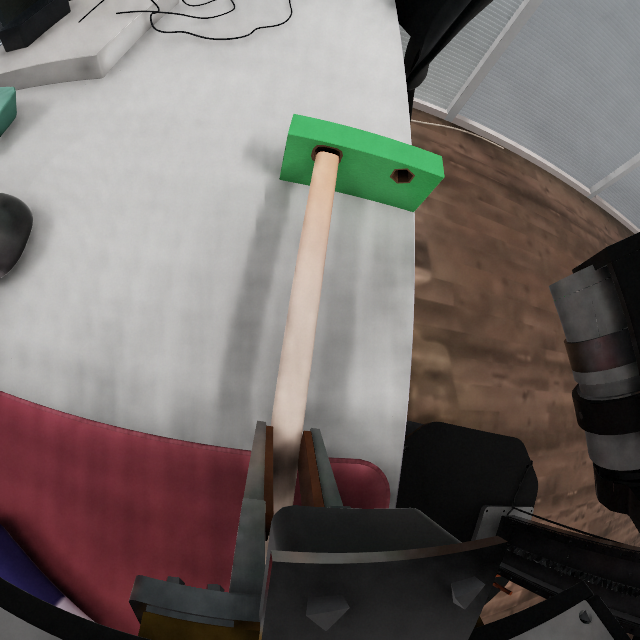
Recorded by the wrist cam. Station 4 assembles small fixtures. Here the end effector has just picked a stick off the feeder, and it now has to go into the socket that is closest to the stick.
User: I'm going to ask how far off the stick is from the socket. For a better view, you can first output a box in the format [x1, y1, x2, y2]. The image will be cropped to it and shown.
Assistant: [280, 120, 380, 220]
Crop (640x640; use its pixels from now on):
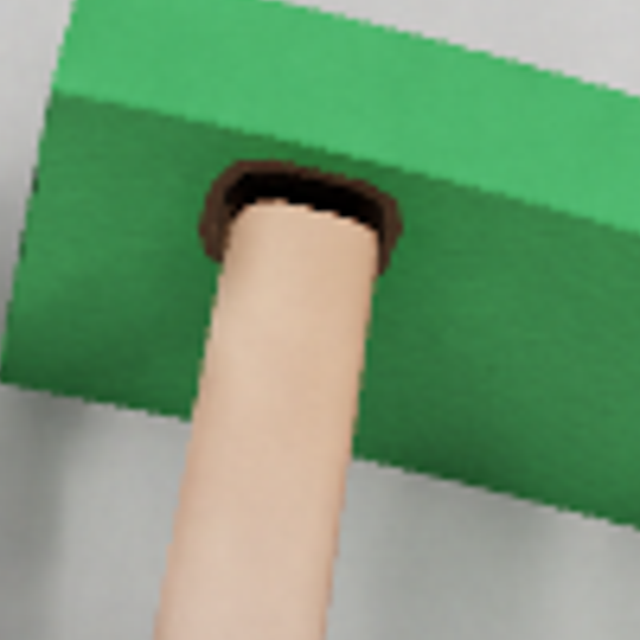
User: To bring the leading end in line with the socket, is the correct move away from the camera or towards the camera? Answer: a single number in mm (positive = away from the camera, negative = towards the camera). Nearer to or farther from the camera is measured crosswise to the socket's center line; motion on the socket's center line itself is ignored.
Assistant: 3
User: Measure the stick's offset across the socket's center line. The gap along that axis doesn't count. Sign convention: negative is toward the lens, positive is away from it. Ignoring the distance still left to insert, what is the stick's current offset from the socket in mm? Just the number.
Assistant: -3
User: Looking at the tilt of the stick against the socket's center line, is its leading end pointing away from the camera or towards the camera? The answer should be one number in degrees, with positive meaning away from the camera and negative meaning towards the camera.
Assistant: 1.4
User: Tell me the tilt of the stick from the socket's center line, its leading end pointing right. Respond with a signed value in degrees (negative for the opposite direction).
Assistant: 0.7
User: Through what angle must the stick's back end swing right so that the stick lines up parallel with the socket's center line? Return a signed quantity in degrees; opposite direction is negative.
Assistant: 0.7
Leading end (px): [301, 252]
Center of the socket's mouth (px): [299, 227]
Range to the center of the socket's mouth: 20.3 cm
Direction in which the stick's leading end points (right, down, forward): [0.12, -0.95, 0.29]
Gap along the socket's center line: 6 mm
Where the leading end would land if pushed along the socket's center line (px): [307, 208]
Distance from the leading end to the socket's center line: 3 mm
